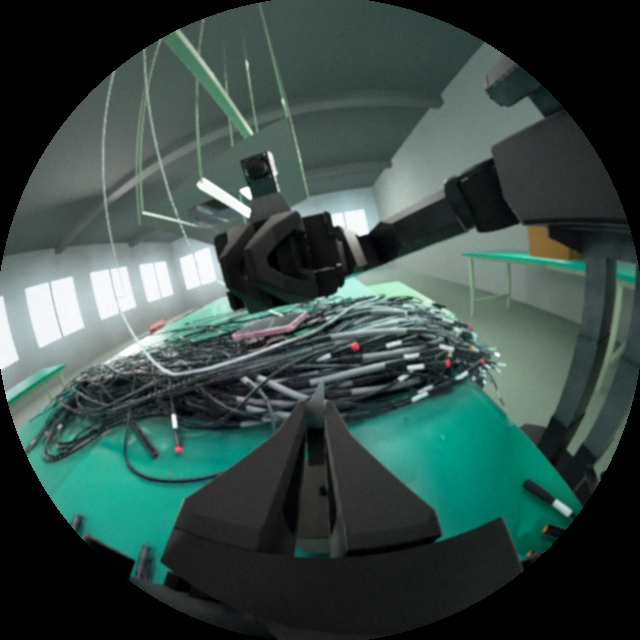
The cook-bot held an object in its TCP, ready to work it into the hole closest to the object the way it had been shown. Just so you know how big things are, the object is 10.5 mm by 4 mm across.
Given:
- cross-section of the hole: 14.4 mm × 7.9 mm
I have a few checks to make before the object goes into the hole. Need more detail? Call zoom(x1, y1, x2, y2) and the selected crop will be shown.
zoom(270, 420, 370, 520)
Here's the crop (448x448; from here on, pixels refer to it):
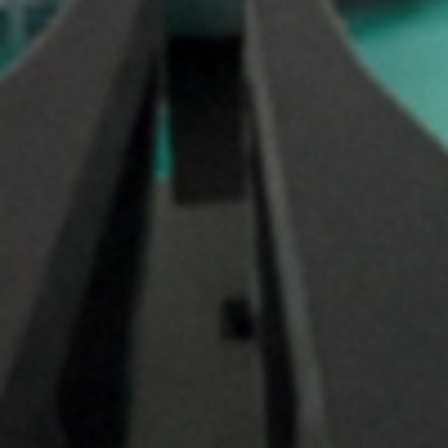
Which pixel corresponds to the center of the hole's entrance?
[270, 316]
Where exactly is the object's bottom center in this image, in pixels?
[210, 197]
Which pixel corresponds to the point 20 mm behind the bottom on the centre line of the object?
[208, 106]
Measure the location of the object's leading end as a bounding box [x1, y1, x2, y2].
[169, 182, 252, 212]
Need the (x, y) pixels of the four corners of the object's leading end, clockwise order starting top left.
[169, 188], [248, 182], [252, 205], [171, 212]
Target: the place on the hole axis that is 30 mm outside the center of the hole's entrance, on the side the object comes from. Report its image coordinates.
[228, 202]
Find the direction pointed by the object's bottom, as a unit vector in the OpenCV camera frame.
[0.00, 0.95, 0.32]
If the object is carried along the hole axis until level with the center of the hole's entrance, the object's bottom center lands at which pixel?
[243, 282]
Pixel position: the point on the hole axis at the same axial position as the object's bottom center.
[239, 233]
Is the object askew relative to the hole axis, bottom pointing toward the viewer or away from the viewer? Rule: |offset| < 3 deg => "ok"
away
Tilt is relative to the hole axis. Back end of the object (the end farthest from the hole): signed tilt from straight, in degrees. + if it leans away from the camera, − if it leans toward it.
-6°
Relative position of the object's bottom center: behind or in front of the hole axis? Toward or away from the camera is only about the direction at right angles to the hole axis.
behind
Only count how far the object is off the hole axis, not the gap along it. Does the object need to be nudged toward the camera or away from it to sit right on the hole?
Toward it
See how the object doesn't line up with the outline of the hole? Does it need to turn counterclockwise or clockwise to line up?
clockwise
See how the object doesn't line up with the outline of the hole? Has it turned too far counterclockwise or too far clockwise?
counterclockwise
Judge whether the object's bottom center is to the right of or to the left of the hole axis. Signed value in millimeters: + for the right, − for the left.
-2
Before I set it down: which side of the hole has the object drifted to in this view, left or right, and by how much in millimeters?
Left, 2 millimeters
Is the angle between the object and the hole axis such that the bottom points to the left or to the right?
left
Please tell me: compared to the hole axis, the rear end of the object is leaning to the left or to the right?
right
